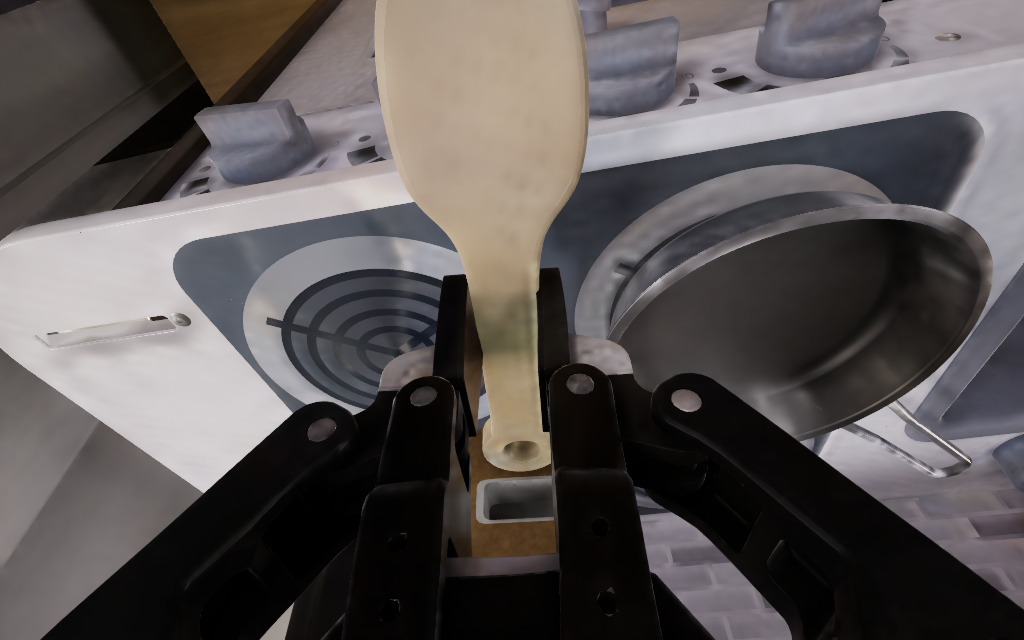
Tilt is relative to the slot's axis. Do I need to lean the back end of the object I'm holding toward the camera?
Yes.
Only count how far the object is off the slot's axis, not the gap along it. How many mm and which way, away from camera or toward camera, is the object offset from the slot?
14.0 mm away from the camera.
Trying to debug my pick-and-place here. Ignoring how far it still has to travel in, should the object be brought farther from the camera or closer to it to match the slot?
Closer
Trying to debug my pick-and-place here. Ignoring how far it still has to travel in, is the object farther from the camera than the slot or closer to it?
Farther
